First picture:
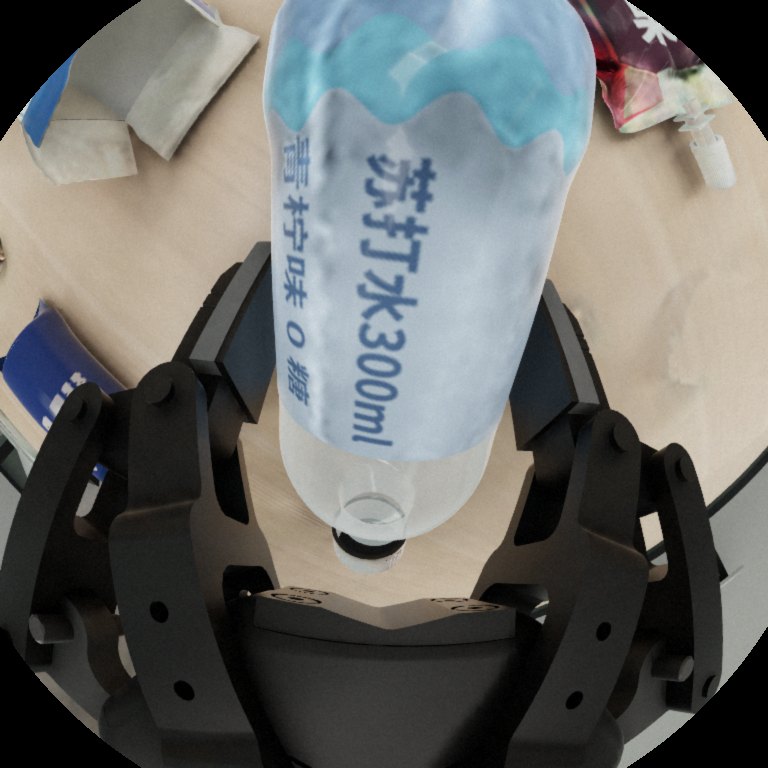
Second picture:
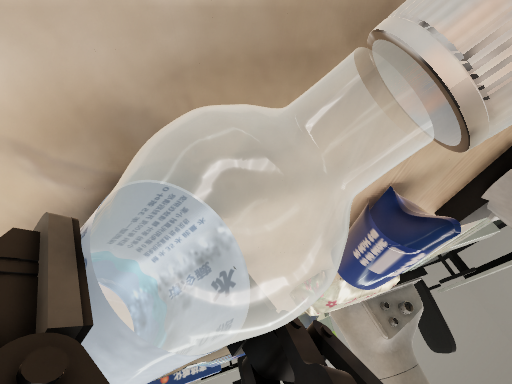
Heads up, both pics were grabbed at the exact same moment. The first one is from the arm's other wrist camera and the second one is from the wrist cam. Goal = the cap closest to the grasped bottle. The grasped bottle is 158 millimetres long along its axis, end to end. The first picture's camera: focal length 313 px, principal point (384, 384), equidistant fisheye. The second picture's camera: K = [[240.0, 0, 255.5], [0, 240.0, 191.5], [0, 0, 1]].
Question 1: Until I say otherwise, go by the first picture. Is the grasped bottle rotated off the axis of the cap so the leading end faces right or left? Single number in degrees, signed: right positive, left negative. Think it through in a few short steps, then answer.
Leading end at (373, 517)
50 mm back along its center line: (385, 428)
If it were straight, that would be at (379, 423)
The difference has a component of 7.0 px right
At about 3.48 px/mm, that's 7.0 / 3.48 = 2.0 mm
Its rear end leans asin(2.0 / 50) = 2° that way, so its leading end points left
Final answer: -2

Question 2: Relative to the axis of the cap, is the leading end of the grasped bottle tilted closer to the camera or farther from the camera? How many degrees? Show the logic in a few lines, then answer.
If it were straight, the grasped bottle would be seen about 33° from end-on
It's seen about 30° from end-on
Its rear end leans 33 - 30 = 3° closer to the camera, so its leading end points farther from the camera
Final answer: farther, 3°

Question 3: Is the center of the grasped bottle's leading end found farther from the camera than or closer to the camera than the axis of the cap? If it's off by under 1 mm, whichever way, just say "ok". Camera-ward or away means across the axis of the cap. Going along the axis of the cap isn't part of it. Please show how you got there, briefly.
The first picture: leading end at (373, 517), cap at (369, 525)
The second picture: leading end at (390, 97), cap at (412, 94)
Let g be the gap along the axis, d the offset away from the first picture's camera, and s the offset to the right in the first picture
s ≈ 1.3 mm
In the first picture it looks 3.4 mm out along the axis: 0.52 g + 0.85 d - 0.01 s = 3.4
In the second picture it looks 3.2 mm out along the axis: 0.97 g + 0.14 d - 0.2 s = 3.2
Solving: g = 3.3 mm, d = 2.0 mm
Final answer: farther
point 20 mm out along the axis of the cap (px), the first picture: (371, 497)
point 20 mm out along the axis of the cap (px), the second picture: (332, 153)
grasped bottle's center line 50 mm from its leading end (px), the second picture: (230, 220)
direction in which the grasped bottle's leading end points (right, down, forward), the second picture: [0.74, -0.58, -0.34]
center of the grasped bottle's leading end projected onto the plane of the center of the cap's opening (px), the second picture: (405, 86)
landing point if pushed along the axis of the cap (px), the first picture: (373, 521)
